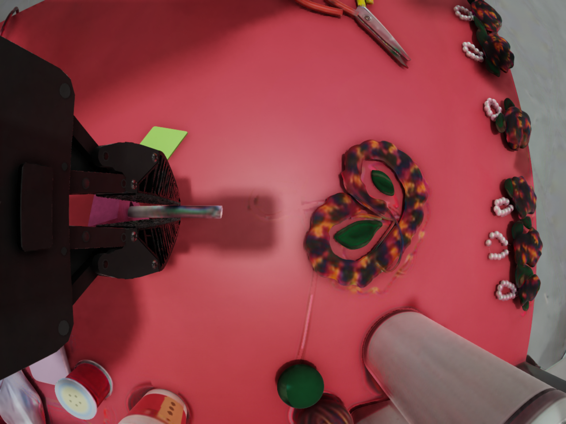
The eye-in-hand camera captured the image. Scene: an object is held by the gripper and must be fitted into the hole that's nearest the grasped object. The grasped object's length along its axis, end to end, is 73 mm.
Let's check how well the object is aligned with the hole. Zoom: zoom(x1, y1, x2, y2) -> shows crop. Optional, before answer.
zoom(100, 150, 200, 250)
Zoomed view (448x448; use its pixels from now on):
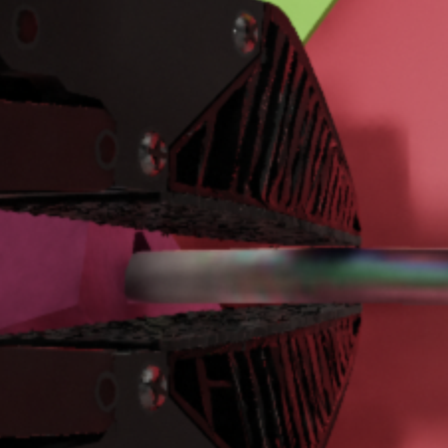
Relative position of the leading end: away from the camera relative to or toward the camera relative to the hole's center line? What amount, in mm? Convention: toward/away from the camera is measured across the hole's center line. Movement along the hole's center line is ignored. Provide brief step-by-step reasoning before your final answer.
Leading end at (133,277), hole at (143,263)
Gap along the axis ≈ 1.5 mm
Pushed straight in, it lands at (125,279)
Its miss has a component of 21.7 px toward the camera
Scale that way ≈ 2.26 px/mm
Offset = 21.7 / 2.26 = 9.6 mm
=> Toward, 9.6 mm
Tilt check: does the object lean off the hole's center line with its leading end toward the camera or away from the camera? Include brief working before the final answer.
If it were straight, the object would be seen about 67° from end-on
It's seen about 56° from end-on
Its back end leans 67 - 56 = 11° toward the camera, so its leading end points away from the camera
=> Away
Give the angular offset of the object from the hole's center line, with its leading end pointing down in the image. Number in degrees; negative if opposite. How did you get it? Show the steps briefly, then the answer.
Leading end at (133,277)
50 mm back along its center line: (403,277)
If it were straight, that would be at (410,197)
The difference has a component of 73.5 px down in the image
At about 6.44 px/mm, that's 73.5 / 6.44 = 11.4 mm
Its back end leans asin(11.4 / 50) = 13° that way, so its leading end points up in the image
=> -13
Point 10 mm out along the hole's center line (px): (194,248)
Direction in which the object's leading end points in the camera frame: [-1.00, 0.00, 0.08]
